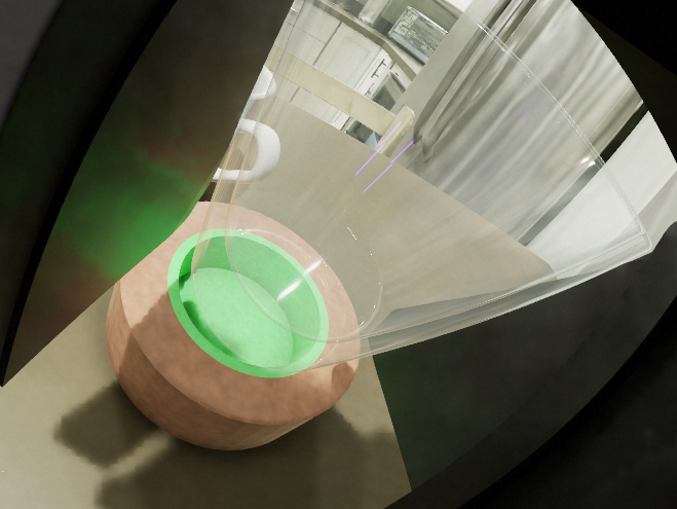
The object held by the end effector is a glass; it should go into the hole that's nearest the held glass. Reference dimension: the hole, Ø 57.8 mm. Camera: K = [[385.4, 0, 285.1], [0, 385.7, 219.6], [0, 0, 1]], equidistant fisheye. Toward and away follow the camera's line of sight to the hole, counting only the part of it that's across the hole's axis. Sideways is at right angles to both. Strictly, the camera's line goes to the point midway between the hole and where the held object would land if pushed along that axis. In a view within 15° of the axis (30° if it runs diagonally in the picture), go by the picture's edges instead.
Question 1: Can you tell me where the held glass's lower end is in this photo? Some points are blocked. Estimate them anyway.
(273, 289)
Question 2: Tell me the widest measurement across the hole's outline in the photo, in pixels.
156 px
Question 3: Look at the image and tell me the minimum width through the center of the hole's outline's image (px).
112 px
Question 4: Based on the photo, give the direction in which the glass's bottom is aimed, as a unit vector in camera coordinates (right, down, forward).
[-0.51, 0.57, 0.65]
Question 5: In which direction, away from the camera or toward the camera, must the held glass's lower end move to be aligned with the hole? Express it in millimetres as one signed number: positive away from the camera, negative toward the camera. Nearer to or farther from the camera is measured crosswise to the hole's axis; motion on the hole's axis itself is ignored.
20
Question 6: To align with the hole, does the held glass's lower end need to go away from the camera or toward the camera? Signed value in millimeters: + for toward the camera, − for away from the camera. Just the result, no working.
-20
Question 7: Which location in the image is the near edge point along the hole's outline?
(212, 344)
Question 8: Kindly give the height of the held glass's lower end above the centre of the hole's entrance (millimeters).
27 mm
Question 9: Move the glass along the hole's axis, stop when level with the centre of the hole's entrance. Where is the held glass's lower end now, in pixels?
(234, 334)
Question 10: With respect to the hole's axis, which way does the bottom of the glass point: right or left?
left
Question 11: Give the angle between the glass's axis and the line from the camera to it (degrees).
41°
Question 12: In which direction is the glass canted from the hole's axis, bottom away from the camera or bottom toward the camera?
away
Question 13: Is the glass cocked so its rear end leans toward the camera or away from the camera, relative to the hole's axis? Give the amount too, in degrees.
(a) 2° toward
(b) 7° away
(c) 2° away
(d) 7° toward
d
